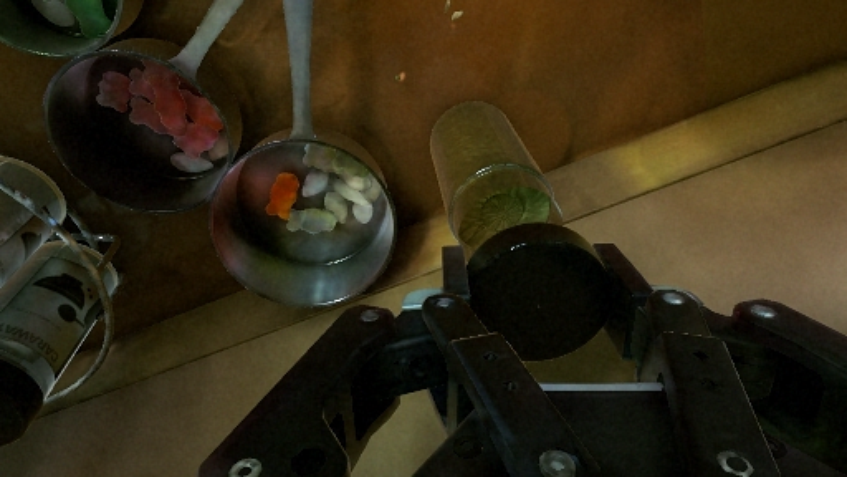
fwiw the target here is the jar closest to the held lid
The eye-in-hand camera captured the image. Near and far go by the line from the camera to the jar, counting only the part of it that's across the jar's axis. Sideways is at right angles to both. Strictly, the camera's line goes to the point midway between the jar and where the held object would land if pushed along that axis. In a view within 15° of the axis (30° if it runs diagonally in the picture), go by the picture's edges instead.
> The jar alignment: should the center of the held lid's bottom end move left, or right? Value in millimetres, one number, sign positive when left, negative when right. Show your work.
Leading end at (531, 284), jar at (502, 215)
Gap along the axis ≈ 42.5 mm
Pushed straight on, it lands at (502, 215)
Its miss has a component of 0.6 px left
Scale that way ≈ 2.55 px/mm
Offset = 0.6 / 2.55 = 0.2 mm
=> -0.2
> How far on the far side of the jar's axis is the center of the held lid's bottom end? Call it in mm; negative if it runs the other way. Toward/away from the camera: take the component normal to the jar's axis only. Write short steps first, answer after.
Leading end at (531, 284), jar at (502, 215)
Gap along the axis ≈ 42.5 mm
Pushed straight on, it lands at (502, 215)
Its miss has a component of 0.4 px to the near side
Scale that way ≈ 2.07 px/mm
Offset = 0.4 / 2.07 = 0.2 mm
=> -0.2
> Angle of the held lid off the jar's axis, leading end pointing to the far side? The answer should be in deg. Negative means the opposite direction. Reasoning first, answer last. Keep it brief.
If it were straight, the held lid would be seen about 43° from end-on
It's seen about 35° from end-on
Its tail end leans 43 - 35 = 8° to the near side, so its leading end points to the far side
=> 8
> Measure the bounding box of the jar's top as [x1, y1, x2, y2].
[456, 173, 549, 253]
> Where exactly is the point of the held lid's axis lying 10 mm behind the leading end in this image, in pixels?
(537, 301)
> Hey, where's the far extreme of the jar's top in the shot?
(517, 249)
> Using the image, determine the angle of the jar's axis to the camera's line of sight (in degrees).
35
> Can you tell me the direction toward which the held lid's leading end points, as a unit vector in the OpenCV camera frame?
[0.02, -0.47, 0.88]
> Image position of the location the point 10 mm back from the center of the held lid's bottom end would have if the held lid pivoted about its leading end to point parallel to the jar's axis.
(540, 304)
